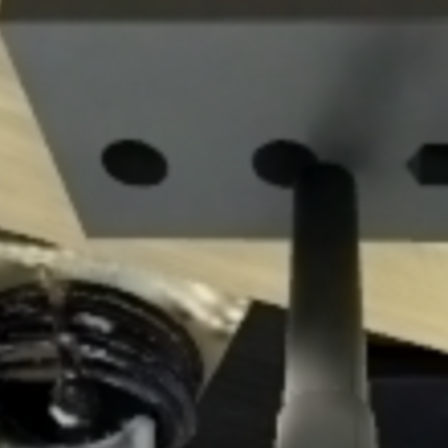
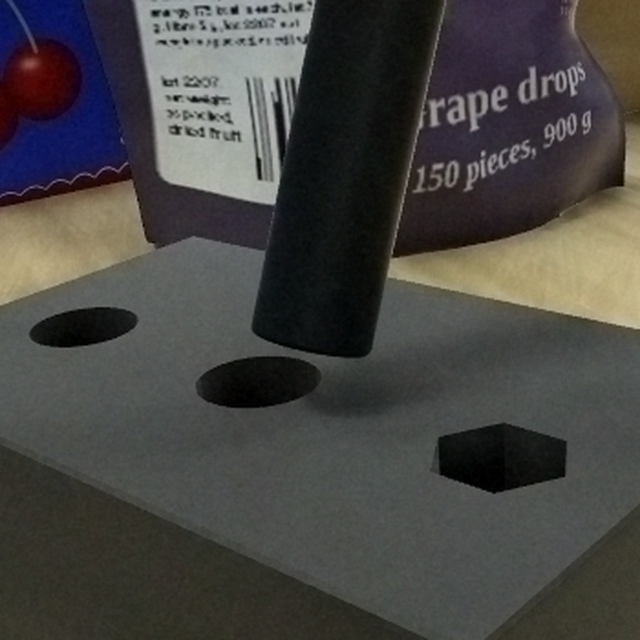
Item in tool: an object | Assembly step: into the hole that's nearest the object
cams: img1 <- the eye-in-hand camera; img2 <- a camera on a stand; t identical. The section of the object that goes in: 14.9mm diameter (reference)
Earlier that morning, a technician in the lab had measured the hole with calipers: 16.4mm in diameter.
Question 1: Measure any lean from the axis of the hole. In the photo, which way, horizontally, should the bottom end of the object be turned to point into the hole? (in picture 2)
Right
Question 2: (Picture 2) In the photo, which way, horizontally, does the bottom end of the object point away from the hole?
Left
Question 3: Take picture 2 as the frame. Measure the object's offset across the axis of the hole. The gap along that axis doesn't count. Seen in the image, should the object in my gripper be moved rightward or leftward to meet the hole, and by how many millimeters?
Leftward, 6.9 mm
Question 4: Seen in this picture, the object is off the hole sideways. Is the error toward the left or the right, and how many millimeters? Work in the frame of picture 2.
Toward the right, 6.9 mm
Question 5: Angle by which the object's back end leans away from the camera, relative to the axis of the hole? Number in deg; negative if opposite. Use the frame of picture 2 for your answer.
12.0
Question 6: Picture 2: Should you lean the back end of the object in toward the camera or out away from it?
toward
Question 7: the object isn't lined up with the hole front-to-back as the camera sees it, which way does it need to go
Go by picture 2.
back, away from the camera
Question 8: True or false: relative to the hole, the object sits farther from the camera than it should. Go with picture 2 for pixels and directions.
False
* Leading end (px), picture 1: (325, 189)
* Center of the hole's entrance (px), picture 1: (285, 164)
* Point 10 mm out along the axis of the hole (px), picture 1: (282, 197)
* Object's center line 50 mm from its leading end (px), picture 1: (325, 317)
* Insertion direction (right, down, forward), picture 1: [0.05, -0.89, 0.46]
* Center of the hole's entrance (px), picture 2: (258, 380)
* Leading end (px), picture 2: (310, 343)
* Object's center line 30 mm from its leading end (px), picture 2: (360, 98)
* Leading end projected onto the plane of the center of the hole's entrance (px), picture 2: (314, 399)
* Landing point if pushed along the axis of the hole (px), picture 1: (326, 165)
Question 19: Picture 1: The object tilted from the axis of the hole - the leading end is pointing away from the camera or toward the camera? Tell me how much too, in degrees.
Away, 20.1°
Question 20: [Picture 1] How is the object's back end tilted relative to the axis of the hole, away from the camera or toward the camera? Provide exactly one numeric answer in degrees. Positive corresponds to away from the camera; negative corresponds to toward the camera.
-20.1
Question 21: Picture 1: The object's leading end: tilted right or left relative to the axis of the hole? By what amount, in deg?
Left, 1.2°
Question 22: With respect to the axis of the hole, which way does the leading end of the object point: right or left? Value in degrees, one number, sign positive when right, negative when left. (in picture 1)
-1.2
